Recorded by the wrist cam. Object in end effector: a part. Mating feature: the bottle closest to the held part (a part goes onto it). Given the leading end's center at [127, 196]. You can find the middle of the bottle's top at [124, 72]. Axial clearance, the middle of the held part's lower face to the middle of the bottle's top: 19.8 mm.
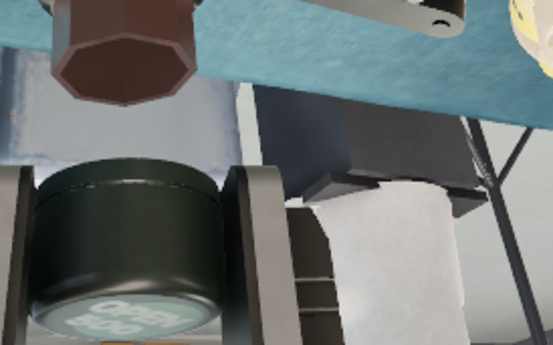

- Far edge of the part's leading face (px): [128, 229]
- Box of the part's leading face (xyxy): [34, 156, 219, 229]
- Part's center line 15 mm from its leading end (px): [127, 291]
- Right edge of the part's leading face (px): [219, 193]
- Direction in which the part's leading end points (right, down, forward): [-0.06, -0.80, 0.60]
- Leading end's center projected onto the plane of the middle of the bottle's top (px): [125, 87]
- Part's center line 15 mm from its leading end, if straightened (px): [130, 292]
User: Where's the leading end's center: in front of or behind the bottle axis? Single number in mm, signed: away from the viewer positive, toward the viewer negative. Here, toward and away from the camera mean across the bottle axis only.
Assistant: 5.3
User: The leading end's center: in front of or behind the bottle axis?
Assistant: Behind
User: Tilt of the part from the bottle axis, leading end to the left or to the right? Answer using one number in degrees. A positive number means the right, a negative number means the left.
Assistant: 1.4
